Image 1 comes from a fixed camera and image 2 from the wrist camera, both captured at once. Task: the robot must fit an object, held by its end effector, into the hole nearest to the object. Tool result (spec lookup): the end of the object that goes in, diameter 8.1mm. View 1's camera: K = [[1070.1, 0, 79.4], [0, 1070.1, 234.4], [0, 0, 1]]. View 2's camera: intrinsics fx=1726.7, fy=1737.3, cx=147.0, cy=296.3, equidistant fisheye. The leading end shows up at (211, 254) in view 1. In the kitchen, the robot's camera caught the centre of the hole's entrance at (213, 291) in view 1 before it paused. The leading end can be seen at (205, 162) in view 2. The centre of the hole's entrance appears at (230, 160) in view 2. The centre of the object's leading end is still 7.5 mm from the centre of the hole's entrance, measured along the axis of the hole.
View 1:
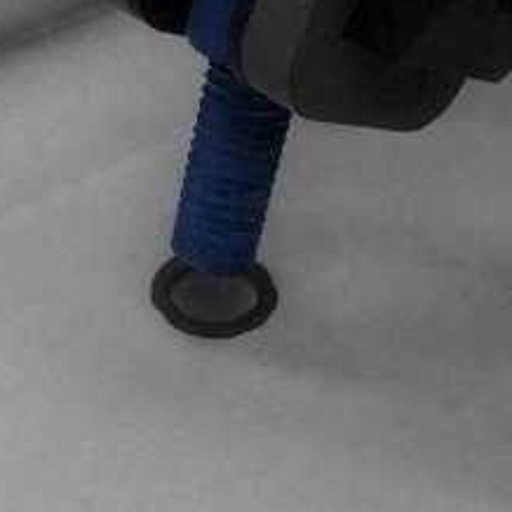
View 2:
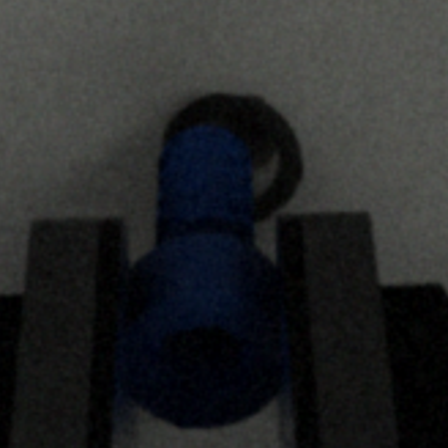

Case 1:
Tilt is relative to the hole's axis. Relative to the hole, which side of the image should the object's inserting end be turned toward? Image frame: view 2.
Right
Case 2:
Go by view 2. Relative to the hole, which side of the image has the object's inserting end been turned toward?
Left
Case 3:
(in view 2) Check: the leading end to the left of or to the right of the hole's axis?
left
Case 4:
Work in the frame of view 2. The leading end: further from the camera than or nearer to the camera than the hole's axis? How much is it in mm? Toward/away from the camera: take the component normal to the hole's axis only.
2 mm nearer
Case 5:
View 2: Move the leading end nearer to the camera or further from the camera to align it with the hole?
further
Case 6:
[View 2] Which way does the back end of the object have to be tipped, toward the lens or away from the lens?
Toward the lens
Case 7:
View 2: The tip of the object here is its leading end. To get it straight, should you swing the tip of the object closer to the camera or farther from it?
farther
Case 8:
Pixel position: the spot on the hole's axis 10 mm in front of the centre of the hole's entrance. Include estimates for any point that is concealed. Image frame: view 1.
(217, 215)
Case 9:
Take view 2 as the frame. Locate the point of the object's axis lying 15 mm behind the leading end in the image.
(206, 259)
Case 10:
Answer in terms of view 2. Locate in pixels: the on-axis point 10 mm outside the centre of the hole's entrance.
(225, 194)
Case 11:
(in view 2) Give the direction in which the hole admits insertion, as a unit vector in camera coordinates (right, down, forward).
[0.09, -0.36, 0.93]
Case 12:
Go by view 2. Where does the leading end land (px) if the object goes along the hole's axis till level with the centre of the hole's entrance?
(209, 138)
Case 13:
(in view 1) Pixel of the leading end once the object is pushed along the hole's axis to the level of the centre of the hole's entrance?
(209, 310)
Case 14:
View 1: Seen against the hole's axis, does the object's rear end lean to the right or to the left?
right
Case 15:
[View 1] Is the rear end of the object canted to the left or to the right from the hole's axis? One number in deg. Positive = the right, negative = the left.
9
